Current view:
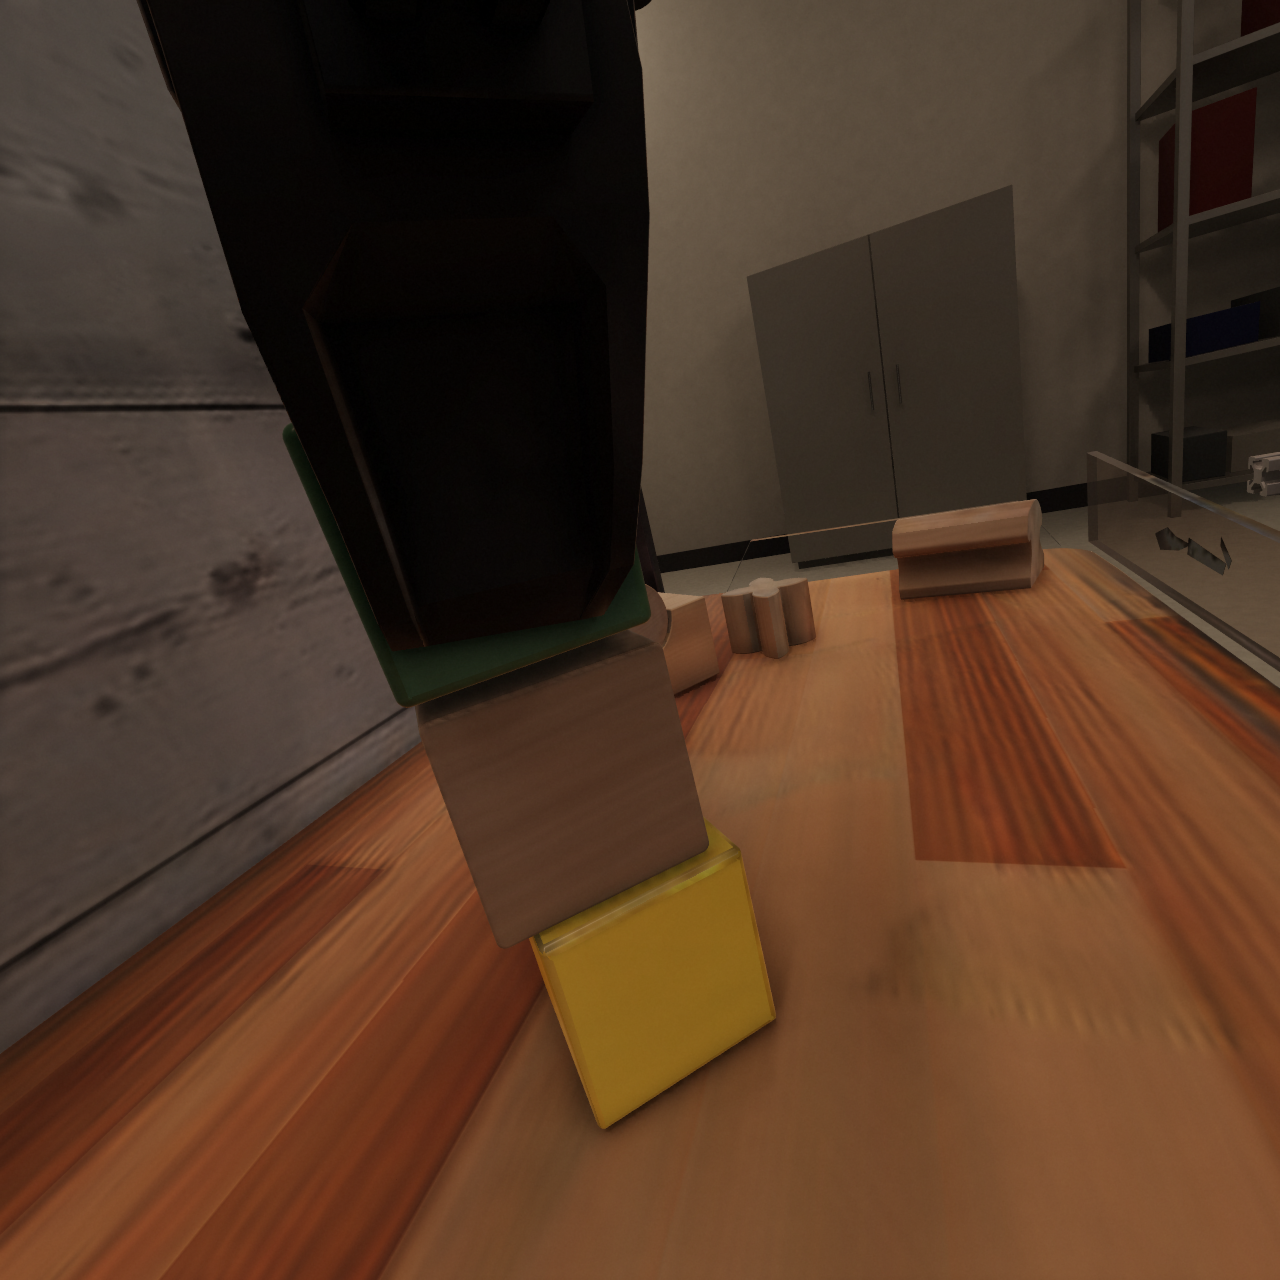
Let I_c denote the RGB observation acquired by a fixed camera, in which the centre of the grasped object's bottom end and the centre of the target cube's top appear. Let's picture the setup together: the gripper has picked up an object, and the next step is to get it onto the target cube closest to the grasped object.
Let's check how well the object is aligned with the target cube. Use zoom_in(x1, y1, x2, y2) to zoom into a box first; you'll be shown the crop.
zoom_in(310, 450, 750, 890)
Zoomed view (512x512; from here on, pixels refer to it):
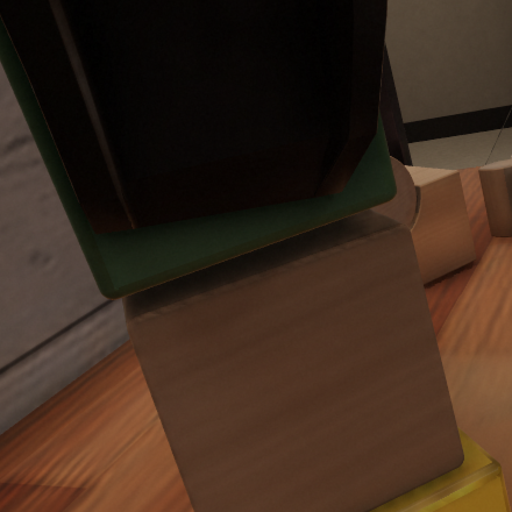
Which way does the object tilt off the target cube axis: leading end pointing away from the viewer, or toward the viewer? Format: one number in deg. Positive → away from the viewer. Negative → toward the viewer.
7
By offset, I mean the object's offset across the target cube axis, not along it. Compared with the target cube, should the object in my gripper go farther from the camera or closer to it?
It should go farther from the camera.
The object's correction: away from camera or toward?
Away from the camera.
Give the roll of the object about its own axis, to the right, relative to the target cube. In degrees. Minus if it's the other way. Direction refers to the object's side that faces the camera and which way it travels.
-2
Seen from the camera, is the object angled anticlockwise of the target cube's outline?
No
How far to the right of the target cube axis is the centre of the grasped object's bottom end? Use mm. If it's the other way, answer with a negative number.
-0.2
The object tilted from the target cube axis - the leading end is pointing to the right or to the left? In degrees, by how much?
1° right
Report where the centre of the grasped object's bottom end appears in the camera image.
[234, 208]
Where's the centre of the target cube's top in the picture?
[244, 237]
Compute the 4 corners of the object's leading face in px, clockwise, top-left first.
[97, 213], [317, 142], [404, 201], [105, 309]
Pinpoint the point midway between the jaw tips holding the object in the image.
[205, 151]
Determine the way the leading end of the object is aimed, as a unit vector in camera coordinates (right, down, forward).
[0.21, 0.89, 0.40]
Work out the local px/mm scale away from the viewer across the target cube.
2.2
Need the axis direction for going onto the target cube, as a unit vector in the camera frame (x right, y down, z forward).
[0.22, 0.93, 0.28]
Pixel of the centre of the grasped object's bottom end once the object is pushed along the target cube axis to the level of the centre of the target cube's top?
[244, 241]
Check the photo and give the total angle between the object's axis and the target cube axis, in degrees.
7
